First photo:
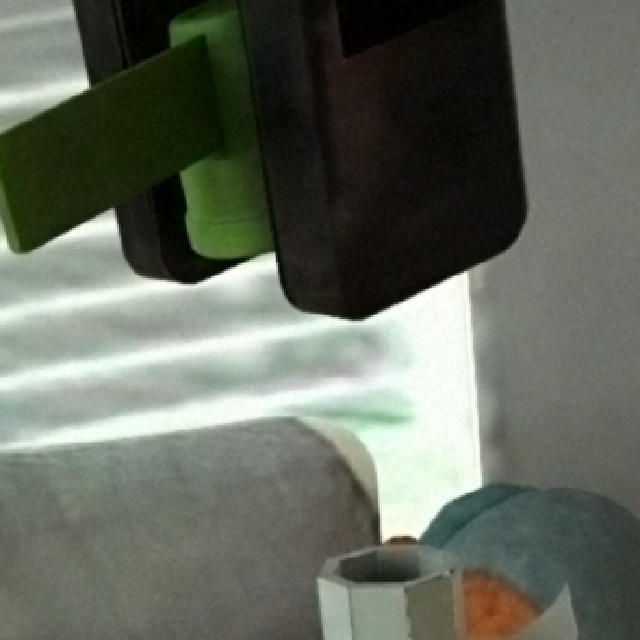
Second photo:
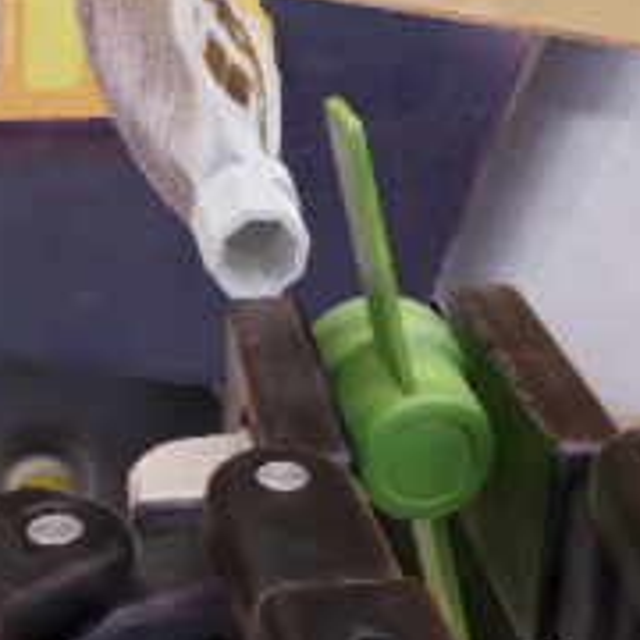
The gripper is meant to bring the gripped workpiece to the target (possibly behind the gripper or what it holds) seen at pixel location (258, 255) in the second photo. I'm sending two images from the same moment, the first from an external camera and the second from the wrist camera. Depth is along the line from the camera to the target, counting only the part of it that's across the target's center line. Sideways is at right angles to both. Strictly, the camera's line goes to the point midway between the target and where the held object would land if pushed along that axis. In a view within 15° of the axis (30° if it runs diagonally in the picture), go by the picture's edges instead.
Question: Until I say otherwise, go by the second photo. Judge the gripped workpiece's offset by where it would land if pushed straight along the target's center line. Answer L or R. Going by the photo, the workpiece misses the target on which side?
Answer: R

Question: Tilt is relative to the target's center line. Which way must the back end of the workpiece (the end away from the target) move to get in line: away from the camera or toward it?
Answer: Away from the camera

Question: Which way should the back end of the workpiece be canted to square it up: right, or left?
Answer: It should be canted left.

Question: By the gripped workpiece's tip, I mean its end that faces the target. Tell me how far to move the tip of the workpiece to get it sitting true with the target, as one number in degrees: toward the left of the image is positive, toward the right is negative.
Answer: -4.3°

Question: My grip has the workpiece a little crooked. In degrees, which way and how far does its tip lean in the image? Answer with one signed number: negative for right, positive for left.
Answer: 4.3°
